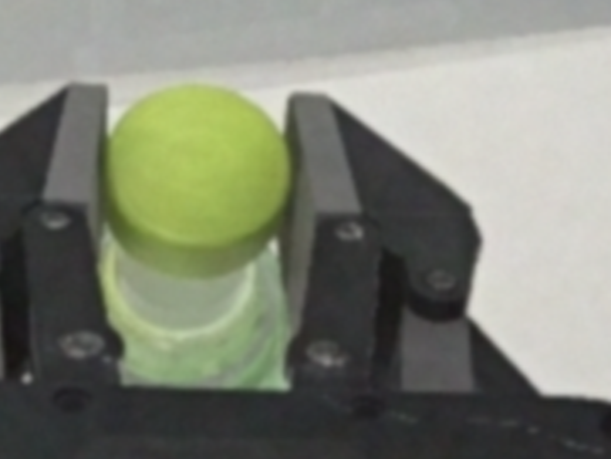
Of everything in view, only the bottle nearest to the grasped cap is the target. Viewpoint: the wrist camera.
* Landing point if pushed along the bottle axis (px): [184, 263]
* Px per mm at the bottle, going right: 5.3
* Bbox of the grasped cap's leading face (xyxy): [101, 116, 284, 281]
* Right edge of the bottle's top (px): [251, 256]
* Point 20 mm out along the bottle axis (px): [188, 205]
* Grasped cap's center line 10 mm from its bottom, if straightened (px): [196, 168]
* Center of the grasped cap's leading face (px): [193, 195]
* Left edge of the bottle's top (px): [115, 240]
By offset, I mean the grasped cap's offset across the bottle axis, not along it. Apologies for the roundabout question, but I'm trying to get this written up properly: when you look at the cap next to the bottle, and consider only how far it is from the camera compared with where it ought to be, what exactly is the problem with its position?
It's too close to the camera
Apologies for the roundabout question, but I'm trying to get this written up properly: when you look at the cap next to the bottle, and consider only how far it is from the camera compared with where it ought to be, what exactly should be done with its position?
Move it farther from the camera
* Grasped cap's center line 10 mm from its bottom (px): [196, 167]
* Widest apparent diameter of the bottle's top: 134 px
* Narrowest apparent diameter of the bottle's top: 123 px
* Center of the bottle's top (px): [183, 248]
